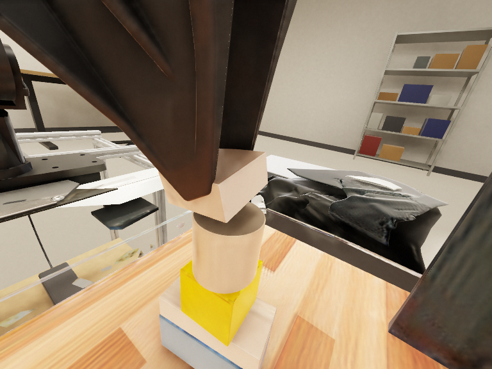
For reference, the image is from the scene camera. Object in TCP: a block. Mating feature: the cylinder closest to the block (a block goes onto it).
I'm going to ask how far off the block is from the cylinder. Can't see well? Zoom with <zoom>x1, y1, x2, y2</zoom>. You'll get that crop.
<zoom>140, 110, 320, 290</zoom>
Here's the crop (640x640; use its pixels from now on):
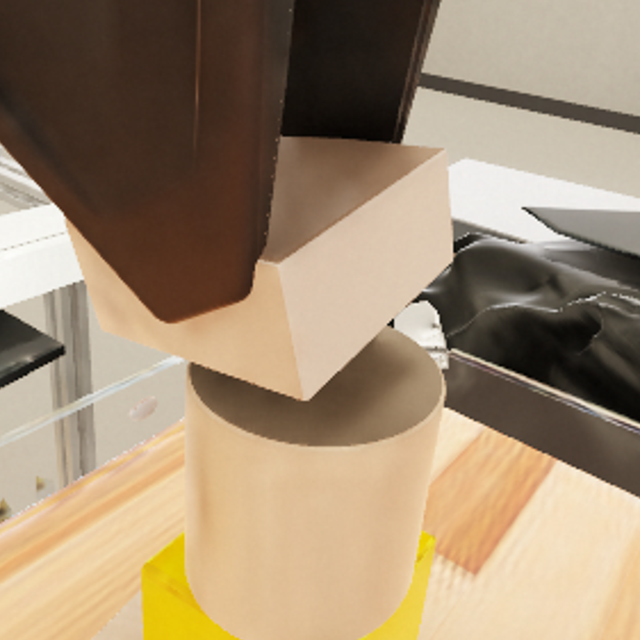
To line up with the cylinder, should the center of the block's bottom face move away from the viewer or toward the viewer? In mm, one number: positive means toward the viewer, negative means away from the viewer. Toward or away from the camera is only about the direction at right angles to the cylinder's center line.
2
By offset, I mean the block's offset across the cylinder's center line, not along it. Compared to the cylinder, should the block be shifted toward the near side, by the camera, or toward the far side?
Toward the near side, 2 mm.
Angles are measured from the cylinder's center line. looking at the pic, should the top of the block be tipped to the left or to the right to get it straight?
right
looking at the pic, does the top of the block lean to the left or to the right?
left
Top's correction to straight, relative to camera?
4° away from the camera.
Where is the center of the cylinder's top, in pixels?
(318, 366)
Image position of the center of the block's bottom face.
(285, 295)
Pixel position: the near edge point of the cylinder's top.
(316, 449)
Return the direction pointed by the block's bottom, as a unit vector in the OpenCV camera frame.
[0.11, 0.88, 0.46]
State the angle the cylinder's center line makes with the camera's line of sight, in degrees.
58°
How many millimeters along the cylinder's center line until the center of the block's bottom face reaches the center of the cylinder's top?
8 mm
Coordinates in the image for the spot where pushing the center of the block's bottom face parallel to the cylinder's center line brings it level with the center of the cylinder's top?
(280, 355)
